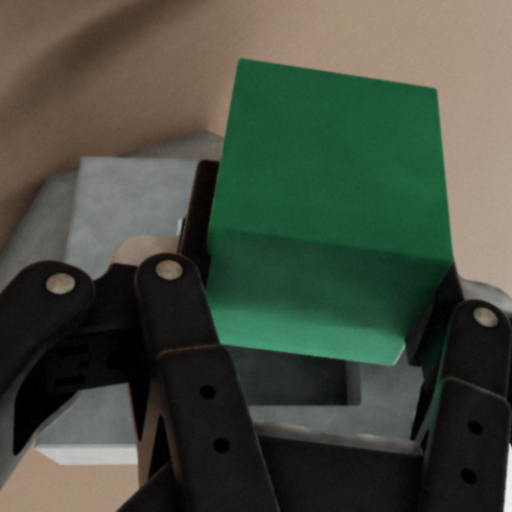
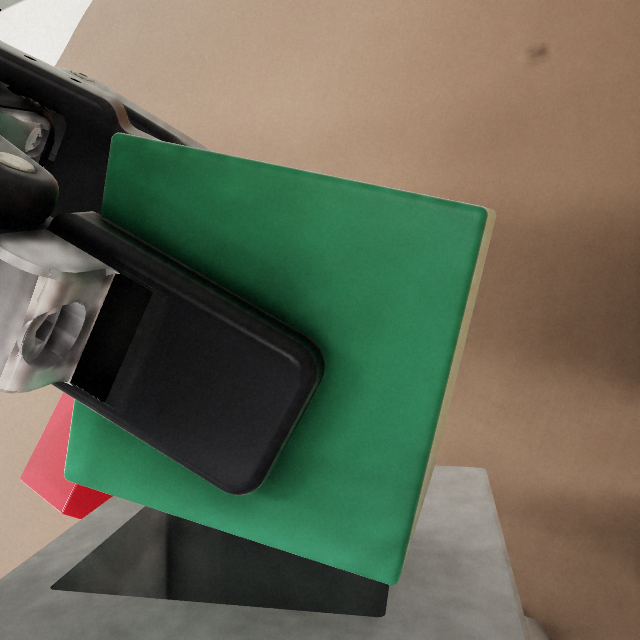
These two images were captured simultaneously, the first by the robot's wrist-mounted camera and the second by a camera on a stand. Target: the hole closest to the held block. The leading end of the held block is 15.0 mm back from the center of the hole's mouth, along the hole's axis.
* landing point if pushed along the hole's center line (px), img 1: [297, 285]
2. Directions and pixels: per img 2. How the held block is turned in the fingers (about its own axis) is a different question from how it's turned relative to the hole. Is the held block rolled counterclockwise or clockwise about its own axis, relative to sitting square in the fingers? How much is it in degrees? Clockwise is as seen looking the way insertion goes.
0°
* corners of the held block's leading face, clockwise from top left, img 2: [59, 481], [200, 398], [435, 464], [396, 590]
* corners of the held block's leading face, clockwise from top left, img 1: [221, 180], [390, 204], [395, 367], [194, 342]
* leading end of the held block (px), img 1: [301, 266]
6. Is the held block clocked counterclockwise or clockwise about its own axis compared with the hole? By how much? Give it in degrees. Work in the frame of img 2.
clockwise, 5°
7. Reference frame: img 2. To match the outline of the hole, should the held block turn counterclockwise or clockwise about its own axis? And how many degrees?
counterclockwise, 5°
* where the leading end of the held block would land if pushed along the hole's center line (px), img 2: [274, 561]
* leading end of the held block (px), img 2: [275, 471]
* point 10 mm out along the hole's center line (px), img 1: [266, 295]
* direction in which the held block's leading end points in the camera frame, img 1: [-0.16, 0.69, 0.71]
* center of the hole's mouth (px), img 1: [264, 306]
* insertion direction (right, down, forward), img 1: [-0.08, 0.53, 0.84]
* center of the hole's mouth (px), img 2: [252, 538]
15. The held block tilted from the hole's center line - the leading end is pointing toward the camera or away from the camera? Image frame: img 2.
away
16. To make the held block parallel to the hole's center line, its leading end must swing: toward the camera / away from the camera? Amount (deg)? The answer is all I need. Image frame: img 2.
toward, 7°
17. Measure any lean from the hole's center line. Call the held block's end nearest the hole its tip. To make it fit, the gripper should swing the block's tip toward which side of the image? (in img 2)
Right
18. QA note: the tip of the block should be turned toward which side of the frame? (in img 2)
Right
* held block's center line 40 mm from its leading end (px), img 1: [329, 172]
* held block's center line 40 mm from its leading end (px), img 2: [324, 230]
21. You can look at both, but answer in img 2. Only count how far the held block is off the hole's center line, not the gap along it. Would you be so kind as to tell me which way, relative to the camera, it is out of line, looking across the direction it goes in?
Toward the camera
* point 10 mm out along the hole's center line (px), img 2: [252, 483]
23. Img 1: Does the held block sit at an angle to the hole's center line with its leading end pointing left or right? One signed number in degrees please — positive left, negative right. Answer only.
3
